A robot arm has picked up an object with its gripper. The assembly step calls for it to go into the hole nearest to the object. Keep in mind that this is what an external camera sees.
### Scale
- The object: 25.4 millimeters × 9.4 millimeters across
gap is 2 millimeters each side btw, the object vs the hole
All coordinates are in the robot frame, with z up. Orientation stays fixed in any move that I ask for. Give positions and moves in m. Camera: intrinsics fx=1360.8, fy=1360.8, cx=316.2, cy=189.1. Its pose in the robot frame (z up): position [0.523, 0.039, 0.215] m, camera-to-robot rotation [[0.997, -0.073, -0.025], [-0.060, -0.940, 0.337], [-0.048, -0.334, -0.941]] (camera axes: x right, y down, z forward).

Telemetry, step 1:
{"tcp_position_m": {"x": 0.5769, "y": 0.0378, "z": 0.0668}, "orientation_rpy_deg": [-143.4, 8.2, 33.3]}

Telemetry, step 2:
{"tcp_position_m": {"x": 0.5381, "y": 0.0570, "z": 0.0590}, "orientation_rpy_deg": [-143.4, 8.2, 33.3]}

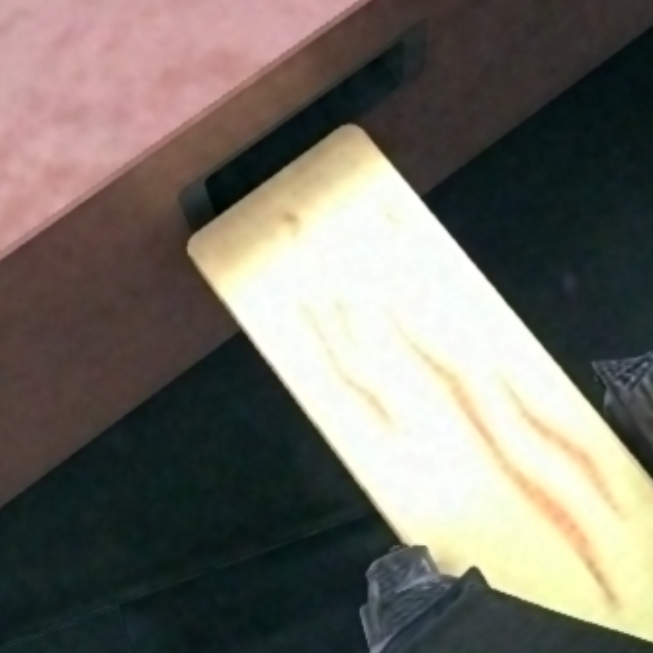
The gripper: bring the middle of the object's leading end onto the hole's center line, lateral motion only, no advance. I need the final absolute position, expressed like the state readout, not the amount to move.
{"x": 0.5447, "y": 0.0614, "z": 0.0607}
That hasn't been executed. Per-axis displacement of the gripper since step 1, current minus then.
{"x": -0.0388, "y": 0.0192, "z": -0.0078}
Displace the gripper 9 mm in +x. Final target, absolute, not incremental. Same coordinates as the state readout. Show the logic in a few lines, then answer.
Now at {"x": 0.5381, "y": 0.0570, "z": 0.0590}
Move by {"x": 0.0090, "y": 0.0000, "z": 0.0000}
x: 0.5381 + 0.0090 = 0.5471
y: 0.0570 + 0.0000 = 0.0570
z: 0.0590 + 0.0000 = 0.0590
Answer: {"x": 0.5471, "y": 0.0570, "z": 0.0590}
